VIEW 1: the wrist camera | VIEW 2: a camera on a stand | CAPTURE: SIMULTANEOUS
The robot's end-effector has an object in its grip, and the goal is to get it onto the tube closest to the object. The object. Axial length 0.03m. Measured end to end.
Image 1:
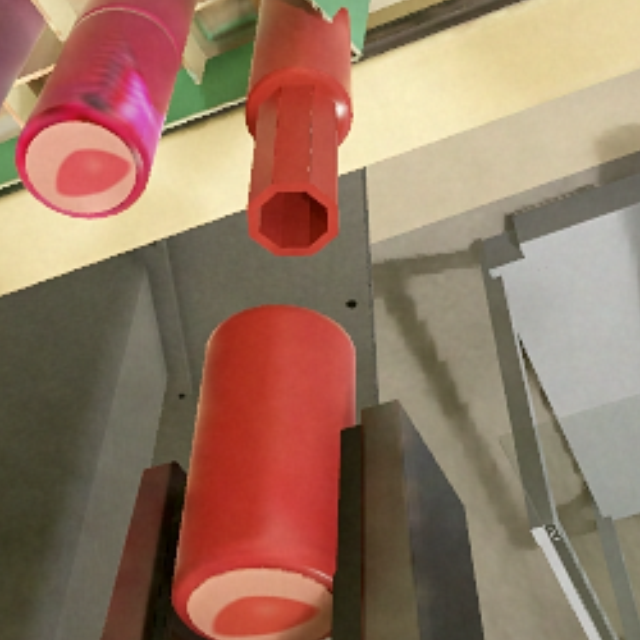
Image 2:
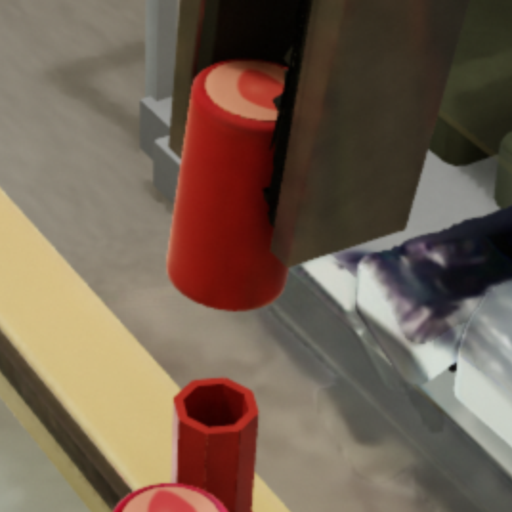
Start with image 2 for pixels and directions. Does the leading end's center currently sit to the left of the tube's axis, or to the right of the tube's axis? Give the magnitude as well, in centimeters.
0.1 cm right

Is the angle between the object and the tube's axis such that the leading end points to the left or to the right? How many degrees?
6° left

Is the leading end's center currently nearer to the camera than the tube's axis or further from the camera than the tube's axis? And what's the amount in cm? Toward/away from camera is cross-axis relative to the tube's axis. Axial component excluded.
0.0 cm

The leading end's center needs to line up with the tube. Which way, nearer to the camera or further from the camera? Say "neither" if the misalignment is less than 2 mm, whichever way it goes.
neither

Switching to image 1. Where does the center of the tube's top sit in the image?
[292, 220]

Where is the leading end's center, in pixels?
[281, 353]

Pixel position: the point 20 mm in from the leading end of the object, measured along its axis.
[270, 510]

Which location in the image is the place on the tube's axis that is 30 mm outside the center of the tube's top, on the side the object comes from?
[283, 383]

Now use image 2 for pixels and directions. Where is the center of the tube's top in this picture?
[216, 405]

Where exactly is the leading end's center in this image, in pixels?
[225, 274]

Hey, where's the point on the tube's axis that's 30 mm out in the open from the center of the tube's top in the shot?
[223, 243]

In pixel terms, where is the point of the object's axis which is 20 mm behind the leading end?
[246, 155]

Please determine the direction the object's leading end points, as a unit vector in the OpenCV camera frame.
[-0.14, 0.73, 0.67]

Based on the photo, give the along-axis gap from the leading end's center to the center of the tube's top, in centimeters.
2.5

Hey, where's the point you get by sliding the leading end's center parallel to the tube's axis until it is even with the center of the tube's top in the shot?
[219, 407]

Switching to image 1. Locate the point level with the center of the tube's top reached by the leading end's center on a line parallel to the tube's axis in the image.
[289, 223]
